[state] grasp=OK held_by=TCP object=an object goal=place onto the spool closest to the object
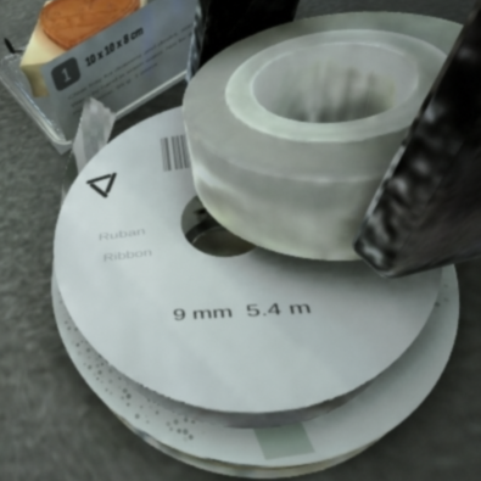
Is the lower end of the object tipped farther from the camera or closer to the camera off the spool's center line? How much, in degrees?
closer, 8 degrees
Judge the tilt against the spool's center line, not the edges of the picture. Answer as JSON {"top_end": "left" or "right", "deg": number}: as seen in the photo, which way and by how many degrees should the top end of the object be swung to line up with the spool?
{"top_end": "right", "deg": 4}
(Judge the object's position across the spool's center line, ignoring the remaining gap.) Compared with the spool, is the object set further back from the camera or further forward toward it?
Further back
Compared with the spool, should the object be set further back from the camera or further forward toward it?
Further forward
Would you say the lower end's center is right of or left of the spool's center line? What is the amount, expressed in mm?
right, 17.8 mm
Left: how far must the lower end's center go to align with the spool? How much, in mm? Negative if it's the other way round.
17.8
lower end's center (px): (317, 159)
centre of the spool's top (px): (223, 219)
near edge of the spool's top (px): (192, 405)
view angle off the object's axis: 50 degrees
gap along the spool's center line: 7.8 mm
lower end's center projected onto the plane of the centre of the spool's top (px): (312, 182)
